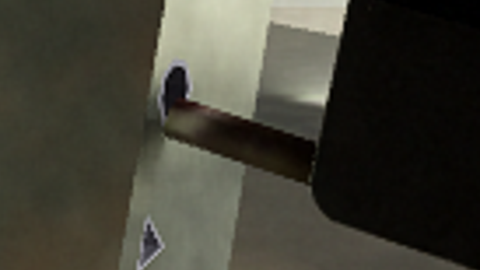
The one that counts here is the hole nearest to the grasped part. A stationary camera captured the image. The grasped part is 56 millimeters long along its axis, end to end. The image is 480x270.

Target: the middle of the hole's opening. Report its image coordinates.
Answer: (175, 93)
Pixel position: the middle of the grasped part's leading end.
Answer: (174, 117)
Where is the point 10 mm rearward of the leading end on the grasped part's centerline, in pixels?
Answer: (268, 149)
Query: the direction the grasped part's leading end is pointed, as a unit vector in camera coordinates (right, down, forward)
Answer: [-0.93, -0.29, 0.24]
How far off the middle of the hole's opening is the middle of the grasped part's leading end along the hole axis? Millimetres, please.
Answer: 1.4 mm
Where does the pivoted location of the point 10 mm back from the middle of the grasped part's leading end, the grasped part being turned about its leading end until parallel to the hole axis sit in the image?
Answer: (270, 129)
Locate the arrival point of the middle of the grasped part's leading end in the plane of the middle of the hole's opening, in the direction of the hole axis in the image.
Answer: (161, 116)
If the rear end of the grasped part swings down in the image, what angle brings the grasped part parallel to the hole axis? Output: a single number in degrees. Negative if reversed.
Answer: -11
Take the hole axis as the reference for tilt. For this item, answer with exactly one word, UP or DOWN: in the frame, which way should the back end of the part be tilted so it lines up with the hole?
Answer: UP
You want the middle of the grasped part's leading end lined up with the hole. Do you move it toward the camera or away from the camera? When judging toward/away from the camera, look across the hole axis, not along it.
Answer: away
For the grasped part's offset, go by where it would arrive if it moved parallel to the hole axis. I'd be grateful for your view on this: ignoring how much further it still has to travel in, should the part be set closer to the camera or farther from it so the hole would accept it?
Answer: farther
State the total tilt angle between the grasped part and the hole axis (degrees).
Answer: 12°
